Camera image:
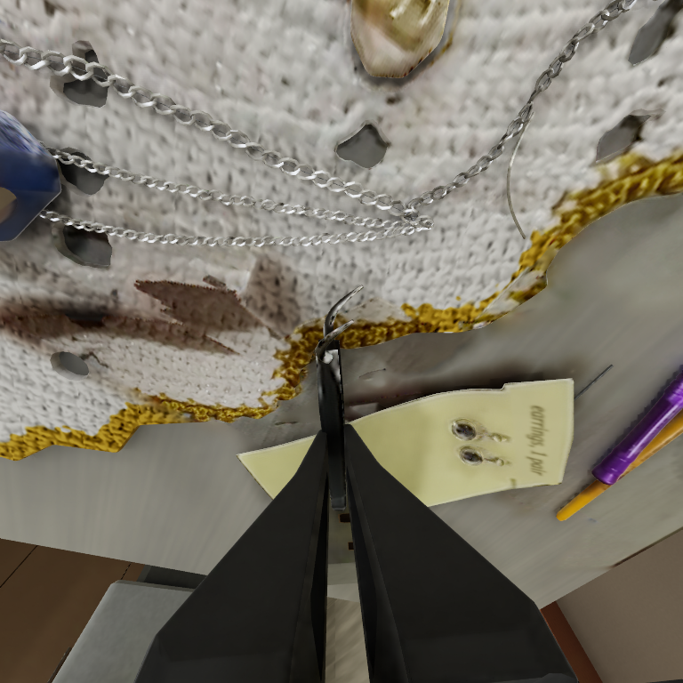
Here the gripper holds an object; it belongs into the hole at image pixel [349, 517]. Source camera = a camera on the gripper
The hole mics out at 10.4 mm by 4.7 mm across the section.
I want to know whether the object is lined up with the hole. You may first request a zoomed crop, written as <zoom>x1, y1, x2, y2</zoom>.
<zoom>280, 460, 380, 560</zoom>
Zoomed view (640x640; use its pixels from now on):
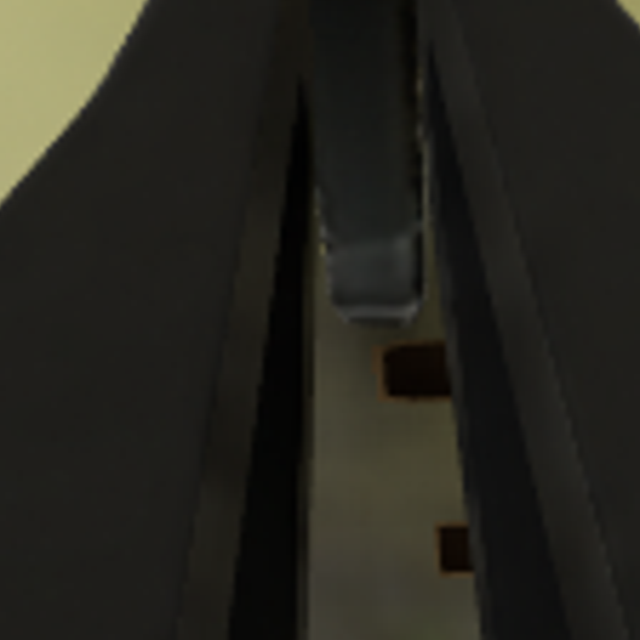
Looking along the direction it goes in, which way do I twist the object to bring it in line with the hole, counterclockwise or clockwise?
Twist it 8° counterclockwise.
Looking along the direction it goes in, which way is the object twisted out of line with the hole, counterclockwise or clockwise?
It's twisted 8° clockwise out of line.
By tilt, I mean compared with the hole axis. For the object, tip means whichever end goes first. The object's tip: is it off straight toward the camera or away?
Away, by 7°.
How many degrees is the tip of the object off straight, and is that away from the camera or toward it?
7°, away from the camera
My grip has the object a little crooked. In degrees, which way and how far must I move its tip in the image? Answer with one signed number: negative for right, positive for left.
3°
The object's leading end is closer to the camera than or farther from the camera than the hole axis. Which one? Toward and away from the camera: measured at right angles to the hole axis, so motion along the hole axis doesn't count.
Closer
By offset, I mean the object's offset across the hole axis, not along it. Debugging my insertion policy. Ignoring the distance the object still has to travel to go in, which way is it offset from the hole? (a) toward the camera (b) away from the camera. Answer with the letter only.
a
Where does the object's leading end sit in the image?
(379, 314)
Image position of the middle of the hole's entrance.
(443, 369)
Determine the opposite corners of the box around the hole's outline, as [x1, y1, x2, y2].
[383, 341, 502, 399]
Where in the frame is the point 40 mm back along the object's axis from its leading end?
(363, 48)
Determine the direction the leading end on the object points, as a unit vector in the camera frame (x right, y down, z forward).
[0.02, 0.83, 0.55]
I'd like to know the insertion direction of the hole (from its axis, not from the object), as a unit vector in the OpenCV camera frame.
[-0.04, 0.90, 0.44]
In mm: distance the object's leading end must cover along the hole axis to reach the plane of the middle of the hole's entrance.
10.5 mm
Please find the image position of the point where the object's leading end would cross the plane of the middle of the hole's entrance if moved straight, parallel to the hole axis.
(374, 387)
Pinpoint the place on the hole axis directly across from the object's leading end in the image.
(449, 297)
